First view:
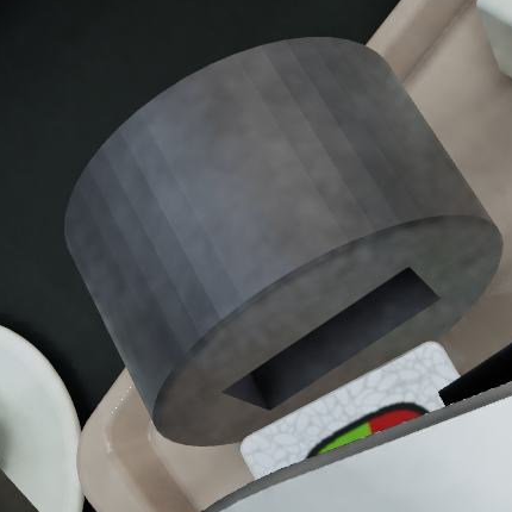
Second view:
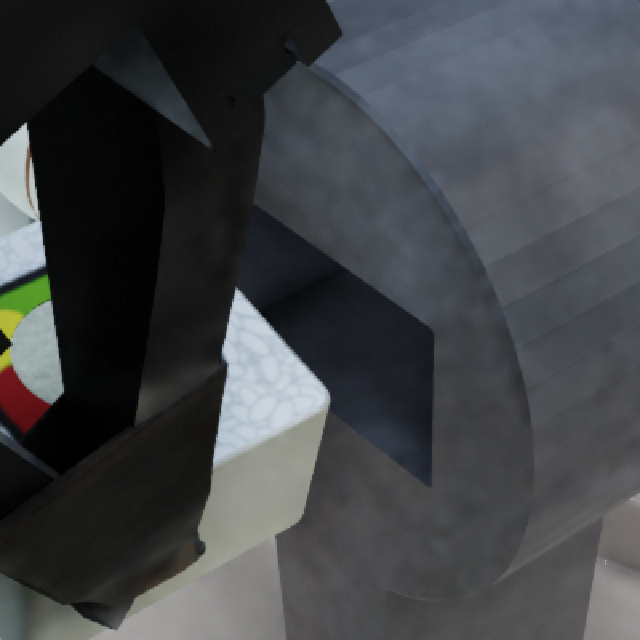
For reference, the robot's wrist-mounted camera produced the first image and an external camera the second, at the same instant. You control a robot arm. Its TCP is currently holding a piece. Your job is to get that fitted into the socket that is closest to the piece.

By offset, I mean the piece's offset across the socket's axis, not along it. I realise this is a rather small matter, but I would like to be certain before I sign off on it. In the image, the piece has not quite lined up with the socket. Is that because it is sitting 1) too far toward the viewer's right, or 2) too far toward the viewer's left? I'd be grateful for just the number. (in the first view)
2

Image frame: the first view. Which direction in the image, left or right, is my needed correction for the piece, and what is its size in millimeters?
Right, 4 mm

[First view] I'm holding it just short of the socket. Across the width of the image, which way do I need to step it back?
To the right.
